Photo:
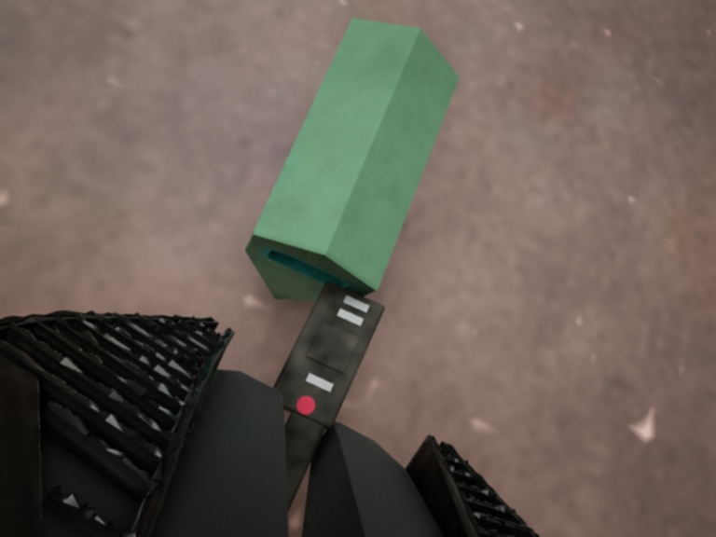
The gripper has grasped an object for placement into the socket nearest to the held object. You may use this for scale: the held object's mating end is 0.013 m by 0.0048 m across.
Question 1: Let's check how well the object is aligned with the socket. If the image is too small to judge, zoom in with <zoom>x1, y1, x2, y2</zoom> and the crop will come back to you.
<zoom>210, 190, 490, 470</zoom>
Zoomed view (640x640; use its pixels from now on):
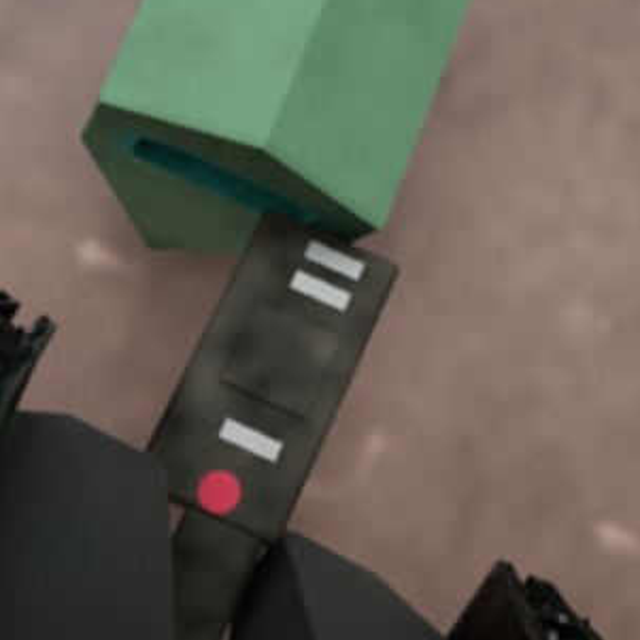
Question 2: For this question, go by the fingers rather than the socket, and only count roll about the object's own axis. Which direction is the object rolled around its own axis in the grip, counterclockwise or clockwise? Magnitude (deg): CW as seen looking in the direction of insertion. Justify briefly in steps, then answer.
Across its leading end, its midline runs from [265, 211] to [399, 272]
Square in the fingers, that would run from [268, 205] to [394, 277]
So it's rolled about 15° counterclockwise
So: Counterclockwise, 15°
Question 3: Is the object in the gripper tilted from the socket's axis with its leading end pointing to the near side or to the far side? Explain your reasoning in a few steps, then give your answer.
If it were straight, the object would be seen about 76° from end-on
It's seen about 70° from end-on
Its rear end leans 76 - 70 = 6° to the near side, so its leading end points to the far side
So: Far side
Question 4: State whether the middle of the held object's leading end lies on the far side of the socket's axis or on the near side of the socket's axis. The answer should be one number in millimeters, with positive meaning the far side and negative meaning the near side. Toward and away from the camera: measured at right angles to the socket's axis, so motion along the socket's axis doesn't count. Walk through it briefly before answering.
Leading end at [332, 241], socket at [224, 183]
Gap along the axis ≈ 0.7 mm
Pushed straight in, it lands at [335, 234]
Its miss has a component of 5.4 px to the far side
Scale that way ≈ 2.81 px/mm
Offset = 5.4 / 2.81 = 1.9 mm
So: +1.9
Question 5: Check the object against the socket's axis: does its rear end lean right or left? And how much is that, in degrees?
Left, 4°
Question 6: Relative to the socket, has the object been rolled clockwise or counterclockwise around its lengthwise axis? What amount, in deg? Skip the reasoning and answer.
Counterclockwise, 14°
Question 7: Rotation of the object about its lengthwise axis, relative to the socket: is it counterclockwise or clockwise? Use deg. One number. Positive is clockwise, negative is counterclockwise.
-14
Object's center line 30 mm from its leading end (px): [180, 563]
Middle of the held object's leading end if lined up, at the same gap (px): [221, 190]
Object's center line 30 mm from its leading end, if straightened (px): [201, 574]
